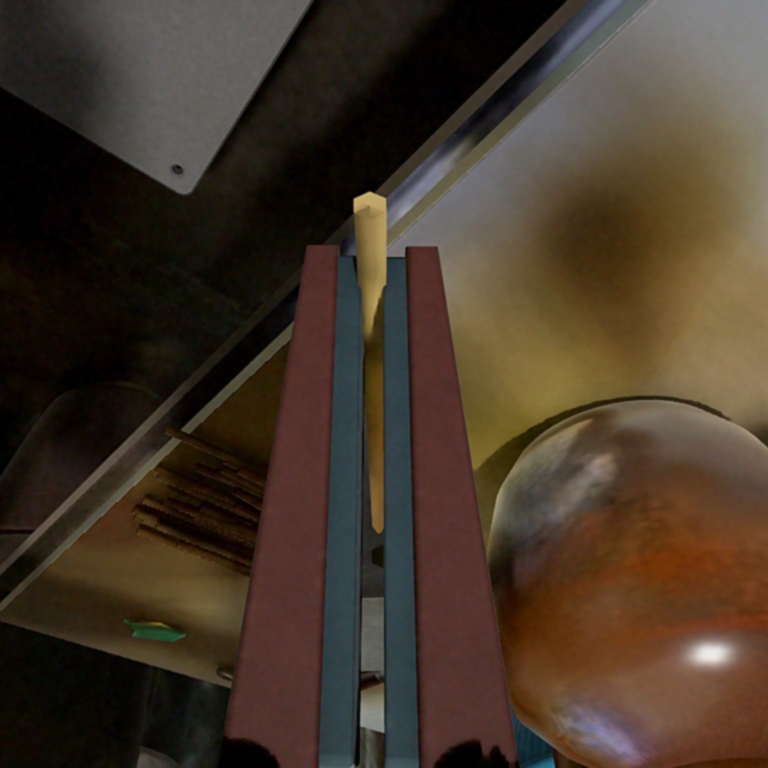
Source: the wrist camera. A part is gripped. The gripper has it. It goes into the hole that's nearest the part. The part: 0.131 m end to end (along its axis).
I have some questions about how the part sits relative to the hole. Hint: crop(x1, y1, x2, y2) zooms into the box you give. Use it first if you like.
crop(280, 450, 430, 600)
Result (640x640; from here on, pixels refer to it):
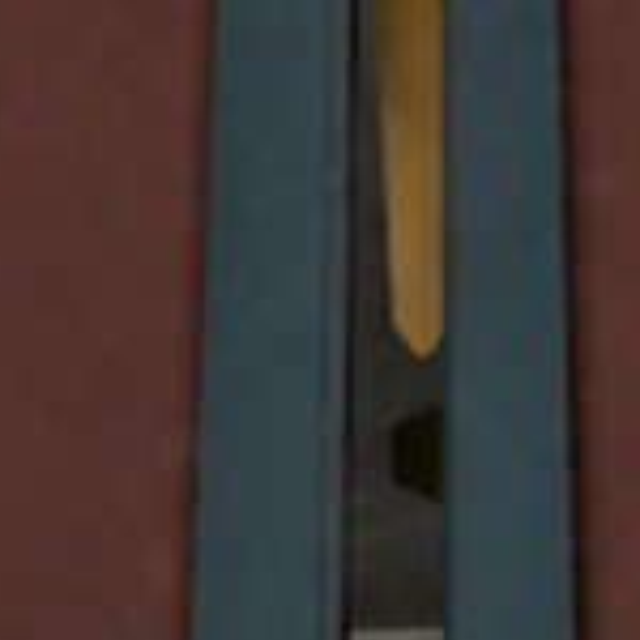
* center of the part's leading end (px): (422, 346)
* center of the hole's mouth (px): (451, 453)
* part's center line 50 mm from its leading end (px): (416, 80)
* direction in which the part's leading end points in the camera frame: [0.00, 0.48, 0.88]
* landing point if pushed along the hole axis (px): (420, 456)
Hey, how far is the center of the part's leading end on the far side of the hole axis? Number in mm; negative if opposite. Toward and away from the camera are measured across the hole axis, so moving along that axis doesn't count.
-0.3
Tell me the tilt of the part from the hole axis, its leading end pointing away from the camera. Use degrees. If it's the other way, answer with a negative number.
16
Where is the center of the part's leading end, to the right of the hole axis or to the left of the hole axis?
left
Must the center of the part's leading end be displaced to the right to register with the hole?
yes
